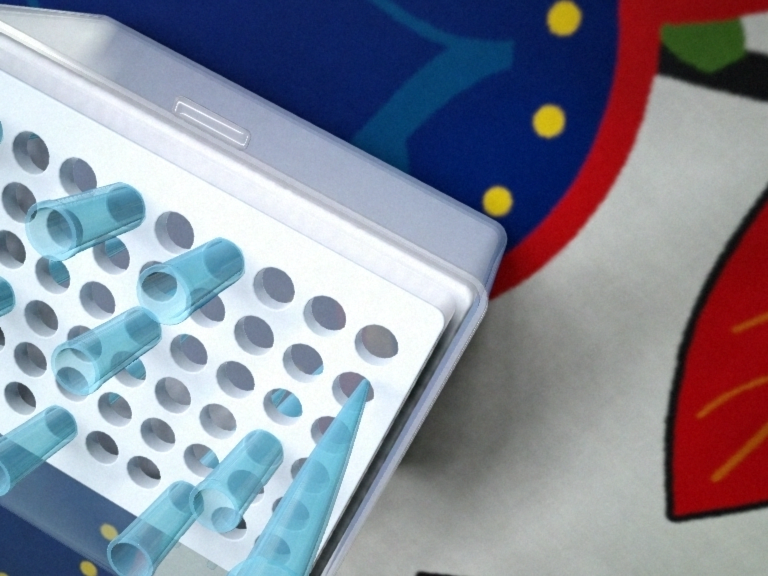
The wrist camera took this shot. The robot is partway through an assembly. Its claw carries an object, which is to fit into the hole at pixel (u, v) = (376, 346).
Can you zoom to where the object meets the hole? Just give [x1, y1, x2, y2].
[270, 300, 450, 480]
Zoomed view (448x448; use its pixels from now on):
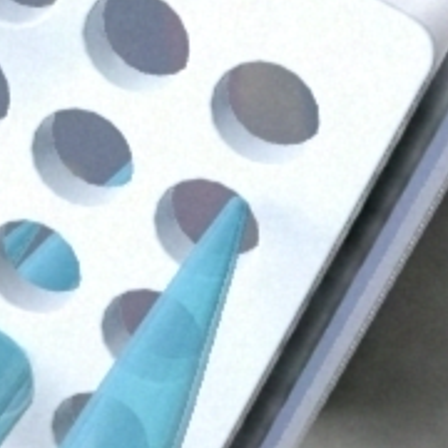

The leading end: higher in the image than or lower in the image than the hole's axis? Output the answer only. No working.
Lower

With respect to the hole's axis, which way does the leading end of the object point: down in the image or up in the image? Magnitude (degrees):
Down, 1°

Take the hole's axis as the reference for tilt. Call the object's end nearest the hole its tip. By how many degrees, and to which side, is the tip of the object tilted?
5° to the left

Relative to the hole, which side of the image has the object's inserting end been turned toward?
Left

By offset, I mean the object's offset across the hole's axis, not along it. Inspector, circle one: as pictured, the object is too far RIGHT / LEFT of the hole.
Left

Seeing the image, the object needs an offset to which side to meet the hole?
The right

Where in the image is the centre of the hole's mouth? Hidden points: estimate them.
[264, 115]

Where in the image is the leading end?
[239, 206]

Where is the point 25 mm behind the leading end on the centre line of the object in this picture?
[150, 392]

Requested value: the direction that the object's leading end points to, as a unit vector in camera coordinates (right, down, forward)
[0.18, -0.30, 0.94]

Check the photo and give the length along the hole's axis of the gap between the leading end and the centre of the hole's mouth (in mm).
2 mm

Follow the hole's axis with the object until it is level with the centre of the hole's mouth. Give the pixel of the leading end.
[249, 191]

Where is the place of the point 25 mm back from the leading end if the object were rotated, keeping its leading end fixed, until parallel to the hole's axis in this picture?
[111, 395]
